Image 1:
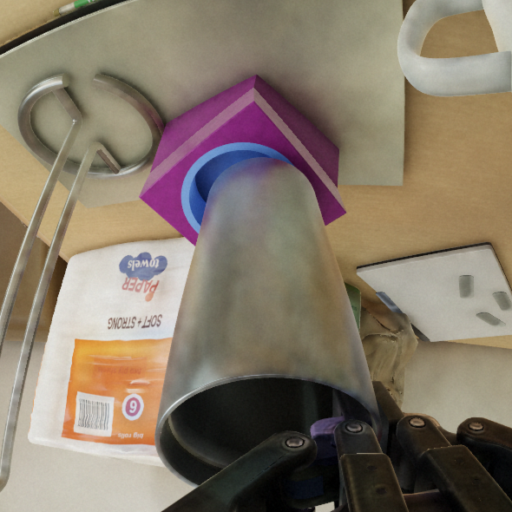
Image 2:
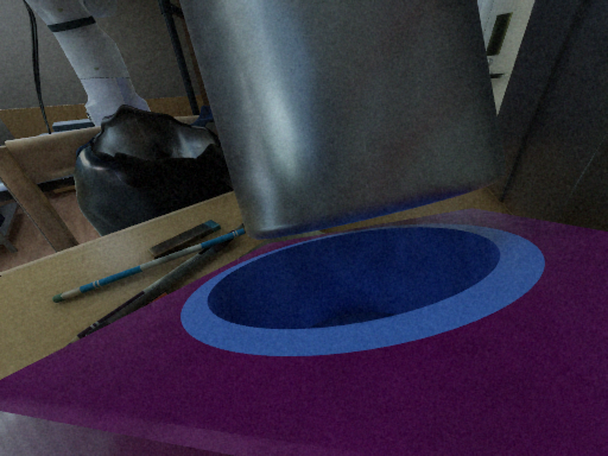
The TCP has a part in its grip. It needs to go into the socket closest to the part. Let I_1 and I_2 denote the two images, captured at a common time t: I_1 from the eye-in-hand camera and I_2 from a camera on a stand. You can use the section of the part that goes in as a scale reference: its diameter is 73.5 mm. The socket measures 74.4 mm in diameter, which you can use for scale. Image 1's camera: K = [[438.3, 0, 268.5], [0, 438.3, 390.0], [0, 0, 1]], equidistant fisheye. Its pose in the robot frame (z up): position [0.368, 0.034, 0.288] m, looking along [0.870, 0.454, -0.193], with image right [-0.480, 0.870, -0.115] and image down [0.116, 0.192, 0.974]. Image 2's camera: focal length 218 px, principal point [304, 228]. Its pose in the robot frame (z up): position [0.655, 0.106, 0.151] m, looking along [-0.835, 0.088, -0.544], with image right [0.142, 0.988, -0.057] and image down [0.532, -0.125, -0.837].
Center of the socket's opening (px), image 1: [242, 199]
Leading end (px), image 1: [261, 206]
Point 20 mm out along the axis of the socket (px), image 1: [242, 212]
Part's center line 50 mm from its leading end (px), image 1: [262, 242]
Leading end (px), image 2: [358, 211]
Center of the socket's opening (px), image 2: [336, 256]
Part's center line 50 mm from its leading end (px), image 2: [322, 56]
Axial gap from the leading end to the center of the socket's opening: 11.4 mm
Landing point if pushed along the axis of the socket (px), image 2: [365, 244]
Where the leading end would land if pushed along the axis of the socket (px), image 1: [261, 199]
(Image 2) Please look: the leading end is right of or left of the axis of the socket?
Right
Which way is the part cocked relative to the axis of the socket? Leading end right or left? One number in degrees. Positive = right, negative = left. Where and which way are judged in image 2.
2
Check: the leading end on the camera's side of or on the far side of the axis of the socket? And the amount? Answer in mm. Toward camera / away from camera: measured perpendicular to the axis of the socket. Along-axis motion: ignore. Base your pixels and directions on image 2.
Far side, 8.7 mm
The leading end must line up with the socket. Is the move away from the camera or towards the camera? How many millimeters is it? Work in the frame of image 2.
Towards, 8.7 mm
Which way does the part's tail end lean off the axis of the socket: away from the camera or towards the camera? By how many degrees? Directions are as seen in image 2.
Away, 1 deg
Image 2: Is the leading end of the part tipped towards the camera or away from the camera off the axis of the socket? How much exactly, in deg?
Towards, 1 deg
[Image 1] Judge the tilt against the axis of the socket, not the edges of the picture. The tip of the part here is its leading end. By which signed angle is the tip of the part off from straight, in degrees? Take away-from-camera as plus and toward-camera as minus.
+2°
